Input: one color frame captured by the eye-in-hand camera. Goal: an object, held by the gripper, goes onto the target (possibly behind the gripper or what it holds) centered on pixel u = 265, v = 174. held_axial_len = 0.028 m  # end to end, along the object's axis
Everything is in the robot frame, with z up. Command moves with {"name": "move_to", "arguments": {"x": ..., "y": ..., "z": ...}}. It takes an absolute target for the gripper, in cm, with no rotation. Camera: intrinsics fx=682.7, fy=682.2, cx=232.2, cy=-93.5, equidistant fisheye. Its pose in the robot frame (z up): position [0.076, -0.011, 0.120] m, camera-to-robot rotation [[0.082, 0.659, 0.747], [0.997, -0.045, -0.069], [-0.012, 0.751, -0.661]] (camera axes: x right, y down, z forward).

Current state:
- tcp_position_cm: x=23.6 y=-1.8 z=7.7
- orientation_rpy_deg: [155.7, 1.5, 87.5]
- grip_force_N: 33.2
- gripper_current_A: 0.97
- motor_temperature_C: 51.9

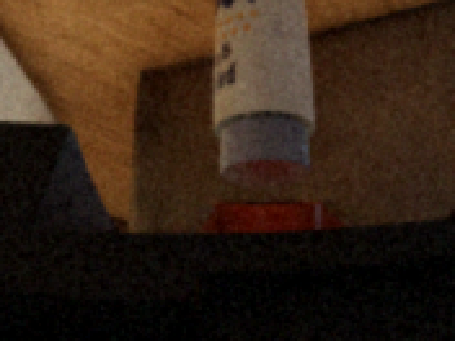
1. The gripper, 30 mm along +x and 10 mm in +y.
{"name": "move_to", "arguments": {"x": 26.6, "y": -0.8, "z": 7.7}}
